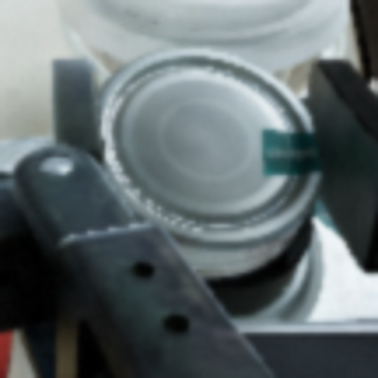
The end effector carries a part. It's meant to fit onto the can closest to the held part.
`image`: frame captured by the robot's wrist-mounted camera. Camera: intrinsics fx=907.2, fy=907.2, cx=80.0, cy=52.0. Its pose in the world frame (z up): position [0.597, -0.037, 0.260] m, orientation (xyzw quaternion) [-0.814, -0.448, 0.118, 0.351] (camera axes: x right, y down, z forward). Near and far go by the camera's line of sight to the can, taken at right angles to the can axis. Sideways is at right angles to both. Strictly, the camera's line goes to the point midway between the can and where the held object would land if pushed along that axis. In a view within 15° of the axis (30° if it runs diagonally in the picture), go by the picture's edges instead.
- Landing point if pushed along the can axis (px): (189, 185)

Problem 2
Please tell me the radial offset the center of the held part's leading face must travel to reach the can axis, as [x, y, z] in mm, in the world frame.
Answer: [4.8, 2.8, 0.0]
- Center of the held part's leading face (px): (192, 176)

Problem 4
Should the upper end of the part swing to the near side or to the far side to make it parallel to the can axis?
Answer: Far side

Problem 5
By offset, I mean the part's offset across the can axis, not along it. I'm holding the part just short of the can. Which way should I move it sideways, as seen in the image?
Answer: Right.
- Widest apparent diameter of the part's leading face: 230 px
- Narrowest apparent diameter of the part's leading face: 188 px
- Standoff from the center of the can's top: 0.30 cm
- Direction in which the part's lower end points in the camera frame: [-0.10, 0.63, 0.77]

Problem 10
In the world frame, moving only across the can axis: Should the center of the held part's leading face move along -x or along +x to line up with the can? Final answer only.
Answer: +x

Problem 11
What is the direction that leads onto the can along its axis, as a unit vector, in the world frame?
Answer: [0.00, 0.00, -1.00]
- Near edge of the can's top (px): (185, 279)
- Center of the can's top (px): (216, 197)
